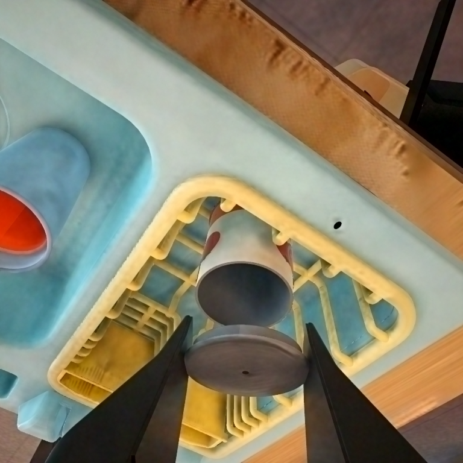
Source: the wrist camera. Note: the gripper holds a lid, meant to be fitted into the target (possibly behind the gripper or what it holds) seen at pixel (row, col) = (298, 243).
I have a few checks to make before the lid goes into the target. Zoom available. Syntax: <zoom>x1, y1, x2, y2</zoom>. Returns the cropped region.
<zoom>130, 170, 360, 400</zoom>
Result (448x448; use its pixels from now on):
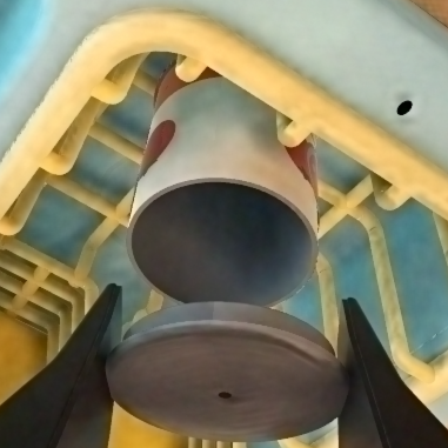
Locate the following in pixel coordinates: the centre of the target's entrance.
(221, 249)
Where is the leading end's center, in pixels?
(227, 357)
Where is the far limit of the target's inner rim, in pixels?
(217, 310)
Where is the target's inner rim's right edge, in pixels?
(312, 257)
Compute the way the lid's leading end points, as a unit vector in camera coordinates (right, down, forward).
[0.08, -0.73, 0.68]
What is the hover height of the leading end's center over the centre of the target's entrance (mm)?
35 mm
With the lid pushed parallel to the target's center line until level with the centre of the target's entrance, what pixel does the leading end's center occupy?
(236, 229)
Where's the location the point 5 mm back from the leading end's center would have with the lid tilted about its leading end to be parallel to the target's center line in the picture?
(226, 379)
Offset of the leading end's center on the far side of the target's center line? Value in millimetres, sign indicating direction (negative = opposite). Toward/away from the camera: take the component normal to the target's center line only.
-7
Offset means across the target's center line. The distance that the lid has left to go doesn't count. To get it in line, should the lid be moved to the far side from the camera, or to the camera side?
To the far side from the camera, 7 mm.
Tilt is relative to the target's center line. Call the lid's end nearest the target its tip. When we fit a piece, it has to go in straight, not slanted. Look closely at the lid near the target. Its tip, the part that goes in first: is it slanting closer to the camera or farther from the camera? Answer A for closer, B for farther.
A
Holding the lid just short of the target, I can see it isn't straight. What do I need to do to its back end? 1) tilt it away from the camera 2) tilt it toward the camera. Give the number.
2
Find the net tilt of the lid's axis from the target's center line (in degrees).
10°
